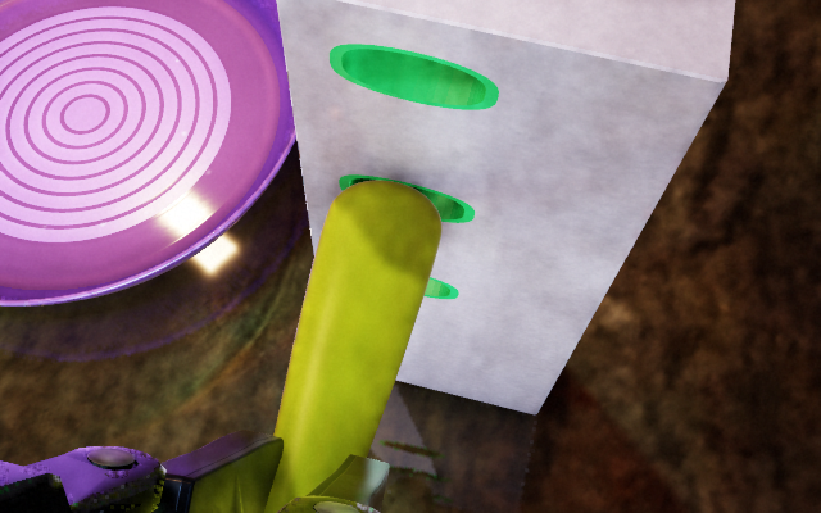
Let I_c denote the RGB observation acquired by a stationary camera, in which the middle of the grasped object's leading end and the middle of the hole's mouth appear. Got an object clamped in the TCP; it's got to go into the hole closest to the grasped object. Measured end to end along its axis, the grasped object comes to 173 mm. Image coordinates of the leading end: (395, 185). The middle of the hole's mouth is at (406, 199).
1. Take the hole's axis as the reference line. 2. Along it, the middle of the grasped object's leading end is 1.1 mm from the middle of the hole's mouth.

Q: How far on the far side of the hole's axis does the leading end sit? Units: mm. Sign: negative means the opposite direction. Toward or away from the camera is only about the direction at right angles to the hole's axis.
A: -6.1
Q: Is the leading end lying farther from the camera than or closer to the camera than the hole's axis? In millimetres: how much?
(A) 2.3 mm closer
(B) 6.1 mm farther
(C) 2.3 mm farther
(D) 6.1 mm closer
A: D
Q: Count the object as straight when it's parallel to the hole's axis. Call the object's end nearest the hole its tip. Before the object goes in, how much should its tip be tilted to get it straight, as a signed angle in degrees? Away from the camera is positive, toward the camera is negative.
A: -7°
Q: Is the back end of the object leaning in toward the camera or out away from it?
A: toward
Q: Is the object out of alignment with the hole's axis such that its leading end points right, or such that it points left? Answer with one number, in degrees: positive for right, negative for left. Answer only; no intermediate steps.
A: 0
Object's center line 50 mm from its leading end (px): (330, 405)
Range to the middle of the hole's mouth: 18.0 cm
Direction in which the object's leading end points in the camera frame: [0.22, -0.81, 0.55]
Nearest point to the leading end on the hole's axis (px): (405, 203)
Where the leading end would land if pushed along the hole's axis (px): (397, 180)
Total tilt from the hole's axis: 7 degrees
